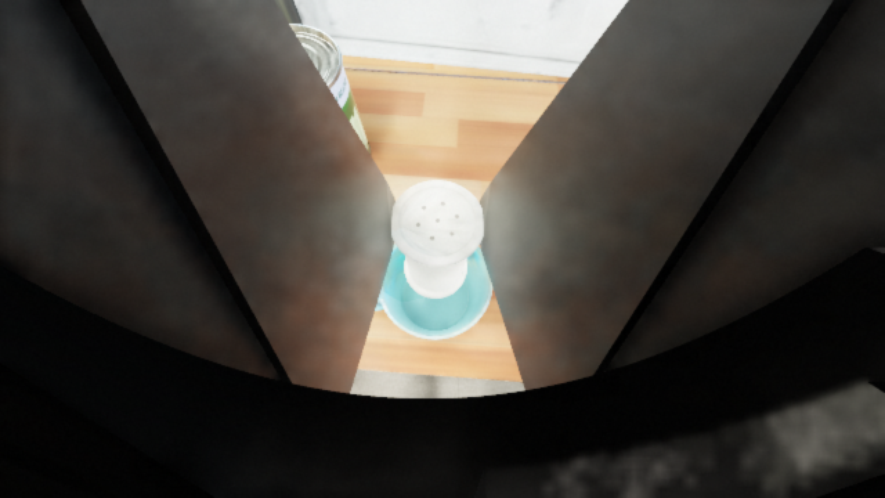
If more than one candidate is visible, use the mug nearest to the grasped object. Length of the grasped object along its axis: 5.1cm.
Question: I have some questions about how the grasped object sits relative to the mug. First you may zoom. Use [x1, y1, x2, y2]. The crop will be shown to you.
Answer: [360, 140, 590, 370]
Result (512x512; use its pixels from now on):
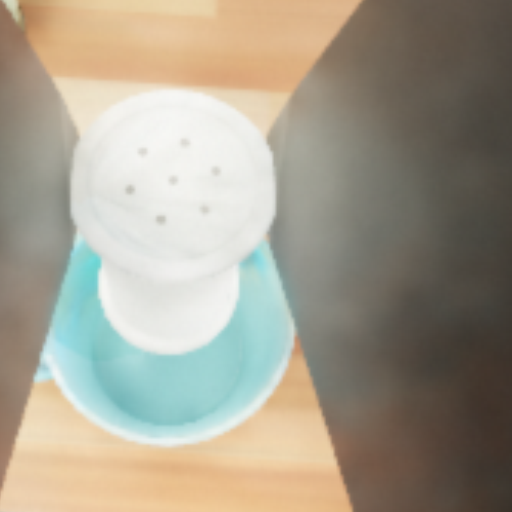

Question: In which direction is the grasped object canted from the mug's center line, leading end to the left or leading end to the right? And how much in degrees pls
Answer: 1 degree left

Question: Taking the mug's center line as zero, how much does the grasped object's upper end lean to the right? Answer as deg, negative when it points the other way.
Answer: 1

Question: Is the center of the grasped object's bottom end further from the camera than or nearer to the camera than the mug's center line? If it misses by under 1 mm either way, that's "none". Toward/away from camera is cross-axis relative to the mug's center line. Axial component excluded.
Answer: Further

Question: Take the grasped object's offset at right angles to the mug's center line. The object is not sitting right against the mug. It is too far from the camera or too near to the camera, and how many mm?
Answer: Too far from the camera, by 2.3 mm.
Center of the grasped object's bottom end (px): (168, 286)
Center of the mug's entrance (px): (168, 310)
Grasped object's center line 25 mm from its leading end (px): (170, 244)
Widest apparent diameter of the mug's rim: 241 px
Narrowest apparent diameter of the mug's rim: 233 px
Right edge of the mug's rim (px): (288, 306)
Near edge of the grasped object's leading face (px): (170, 355)
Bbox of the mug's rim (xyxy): [47, 201, 288, 436]
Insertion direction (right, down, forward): [-0.01, 0.38, 0.93]
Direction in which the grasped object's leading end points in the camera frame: [-0.03, 0.36, 0.93]

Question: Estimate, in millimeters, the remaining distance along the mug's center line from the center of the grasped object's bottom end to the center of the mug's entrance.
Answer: Unclear from this far: probably 2 to 17 mm. A closer look would settle it.
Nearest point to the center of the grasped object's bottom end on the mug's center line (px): (167, 297)
